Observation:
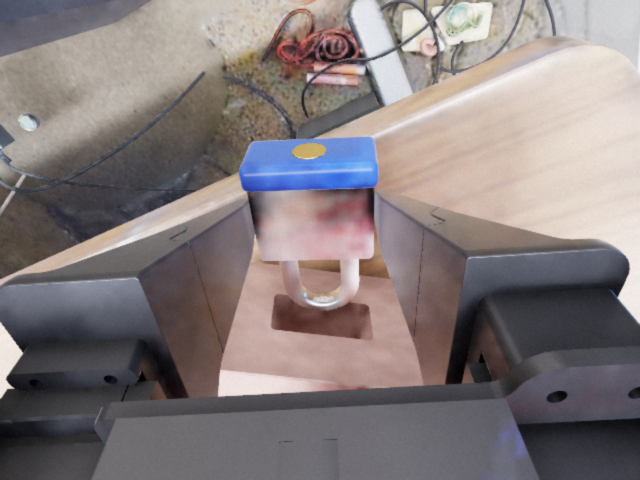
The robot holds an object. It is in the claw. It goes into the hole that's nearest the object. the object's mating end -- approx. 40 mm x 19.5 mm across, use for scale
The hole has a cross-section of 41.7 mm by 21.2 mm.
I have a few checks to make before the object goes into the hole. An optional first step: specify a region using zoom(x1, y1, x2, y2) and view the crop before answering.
zoom(170, 80, 440, 350)
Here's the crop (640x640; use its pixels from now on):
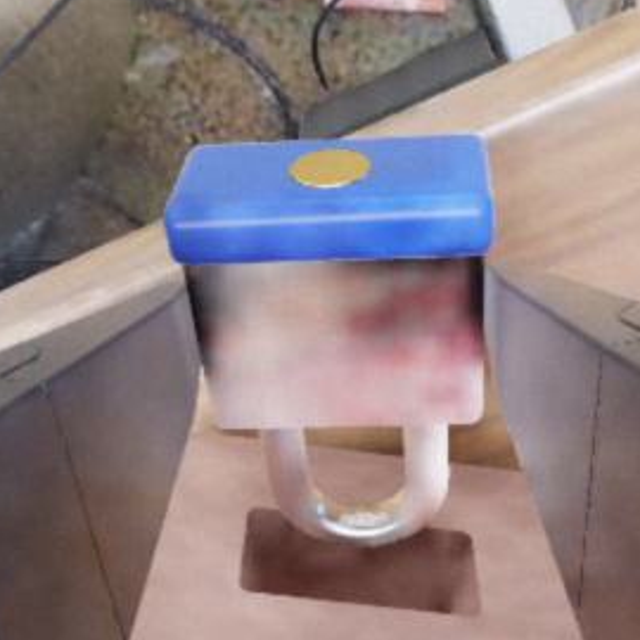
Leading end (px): [363, 540]
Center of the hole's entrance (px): [360, 559]
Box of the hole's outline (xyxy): [236, 506, 482, 617]
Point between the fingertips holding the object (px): [349, 292]
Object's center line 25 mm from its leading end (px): [353, 431]
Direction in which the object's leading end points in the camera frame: [0.07, 0.79, 0.61]
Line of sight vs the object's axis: 44 deg
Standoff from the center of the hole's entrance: 4.0 mm
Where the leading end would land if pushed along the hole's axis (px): [359, 557]
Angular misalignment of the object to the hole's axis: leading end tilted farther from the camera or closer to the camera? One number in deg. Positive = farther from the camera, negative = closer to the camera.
6
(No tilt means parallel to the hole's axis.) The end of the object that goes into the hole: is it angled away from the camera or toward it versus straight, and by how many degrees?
Away from the camera, 6°
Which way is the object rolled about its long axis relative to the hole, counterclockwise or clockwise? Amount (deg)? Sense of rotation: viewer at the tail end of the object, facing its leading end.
2 deg clockwise
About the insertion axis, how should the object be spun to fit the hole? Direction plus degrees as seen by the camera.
CCW 2°
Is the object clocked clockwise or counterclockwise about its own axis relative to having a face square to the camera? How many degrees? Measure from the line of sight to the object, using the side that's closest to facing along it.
6 deg clockwise
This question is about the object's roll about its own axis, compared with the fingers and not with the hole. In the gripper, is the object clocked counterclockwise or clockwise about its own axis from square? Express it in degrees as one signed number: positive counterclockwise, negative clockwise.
-4
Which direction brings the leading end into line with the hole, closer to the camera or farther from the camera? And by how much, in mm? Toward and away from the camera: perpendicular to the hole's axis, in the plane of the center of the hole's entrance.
0.5 mm closer
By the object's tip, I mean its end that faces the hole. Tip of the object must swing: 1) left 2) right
1
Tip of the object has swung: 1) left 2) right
2
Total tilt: 13 deg
